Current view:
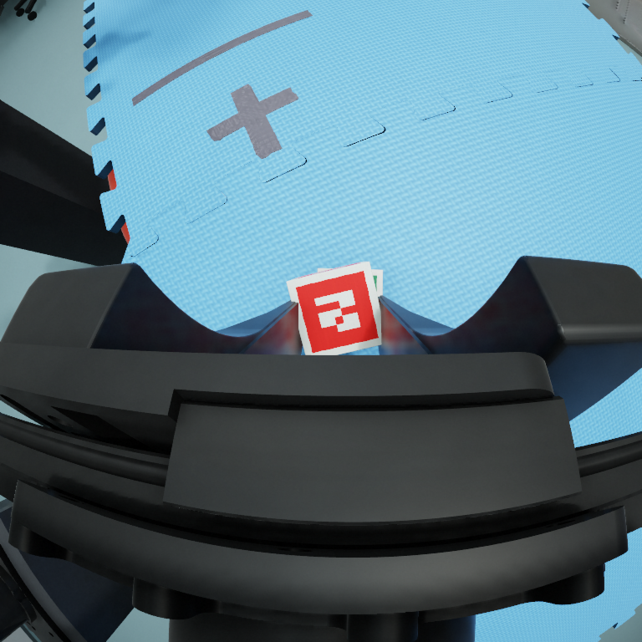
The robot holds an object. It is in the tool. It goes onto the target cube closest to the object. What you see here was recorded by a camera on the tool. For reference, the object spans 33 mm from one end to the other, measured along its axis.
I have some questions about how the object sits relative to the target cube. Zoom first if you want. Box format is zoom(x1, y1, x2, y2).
zoom(250, 240, 400, 390)
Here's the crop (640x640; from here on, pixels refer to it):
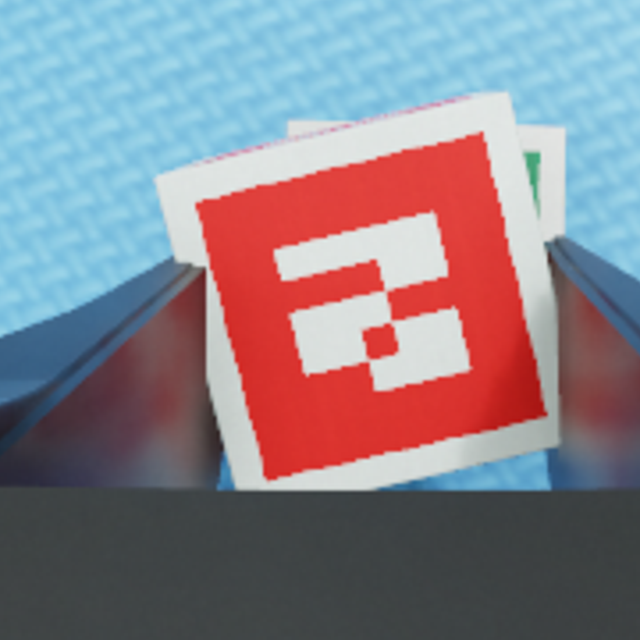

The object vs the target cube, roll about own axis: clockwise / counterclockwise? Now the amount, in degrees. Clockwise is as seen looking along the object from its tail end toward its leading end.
15° counterclockwise

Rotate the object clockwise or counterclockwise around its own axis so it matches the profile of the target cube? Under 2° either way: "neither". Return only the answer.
Clockwise

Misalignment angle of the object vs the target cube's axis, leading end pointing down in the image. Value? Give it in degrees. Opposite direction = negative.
-11

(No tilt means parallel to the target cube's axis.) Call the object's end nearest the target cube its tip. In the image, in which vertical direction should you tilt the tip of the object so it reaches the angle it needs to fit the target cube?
Down

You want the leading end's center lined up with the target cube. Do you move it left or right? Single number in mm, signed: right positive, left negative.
5

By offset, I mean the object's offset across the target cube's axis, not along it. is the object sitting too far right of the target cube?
no

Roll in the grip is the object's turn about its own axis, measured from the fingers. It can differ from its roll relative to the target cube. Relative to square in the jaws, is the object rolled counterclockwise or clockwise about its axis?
Counterclockwise

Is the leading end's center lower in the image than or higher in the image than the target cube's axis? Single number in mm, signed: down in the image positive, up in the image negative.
1
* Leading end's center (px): x=376, y=265
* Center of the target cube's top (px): x=422, y=261
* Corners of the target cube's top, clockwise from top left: x=285, y=118, x=567, y=125, x=561, y=409, x=276, y=400
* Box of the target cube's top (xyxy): [276, 118, 567, 409]
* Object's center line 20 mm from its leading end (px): x=374, y=290
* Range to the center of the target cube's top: 16.4 cm
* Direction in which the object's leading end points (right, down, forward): [0.06, -0.18, 0.98]

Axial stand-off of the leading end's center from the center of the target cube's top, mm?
Unclear from nearly end-on: probably 0 to 11 mm. A look from the side would help.
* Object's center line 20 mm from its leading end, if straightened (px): x=369, y=252
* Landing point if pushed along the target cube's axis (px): x=377, y=267
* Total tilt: 11°
